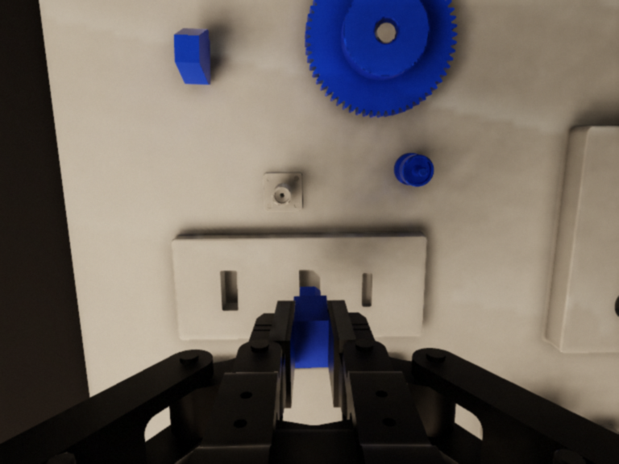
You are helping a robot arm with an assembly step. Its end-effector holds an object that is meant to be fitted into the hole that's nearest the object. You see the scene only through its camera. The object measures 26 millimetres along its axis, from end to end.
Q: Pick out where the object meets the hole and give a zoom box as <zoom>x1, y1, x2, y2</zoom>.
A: <zoom>230, 240, 360, 370</zoom>
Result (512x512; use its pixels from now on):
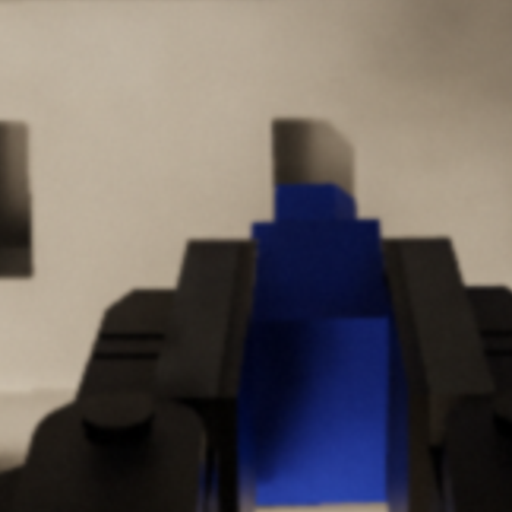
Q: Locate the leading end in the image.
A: [317, 250]
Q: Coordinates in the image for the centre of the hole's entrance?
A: [315, 194]
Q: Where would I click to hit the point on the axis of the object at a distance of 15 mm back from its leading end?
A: [318, 339]
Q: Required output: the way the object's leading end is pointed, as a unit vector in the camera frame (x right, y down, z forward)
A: [-0.01, -0.42, 0.91]
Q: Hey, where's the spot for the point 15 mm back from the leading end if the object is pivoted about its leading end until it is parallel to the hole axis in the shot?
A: [321, 309]
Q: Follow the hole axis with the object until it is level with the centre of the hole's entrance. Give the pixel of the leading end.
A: [312, 179]
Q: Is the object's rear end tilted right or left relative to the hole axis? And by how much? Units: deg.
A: 2° left
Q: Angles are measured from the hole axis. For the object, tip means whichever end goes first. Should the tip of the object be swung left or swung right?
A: It should be swung left.
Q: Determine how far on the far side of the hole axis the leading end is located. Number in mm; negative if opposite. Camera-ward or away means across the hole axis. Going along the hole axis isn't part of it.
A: -1.9
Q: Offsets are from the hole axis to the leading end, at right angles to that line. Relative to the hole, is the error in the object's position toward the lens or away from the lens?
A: Toward the lens
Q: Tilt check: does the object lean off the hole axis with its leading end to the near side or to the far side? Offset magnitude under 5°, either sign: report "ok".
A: Near side
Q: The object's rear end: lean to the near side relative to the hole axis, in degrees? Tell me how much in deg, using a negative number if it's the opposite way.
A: -13
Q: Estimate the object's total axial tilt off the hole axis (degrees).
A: 13
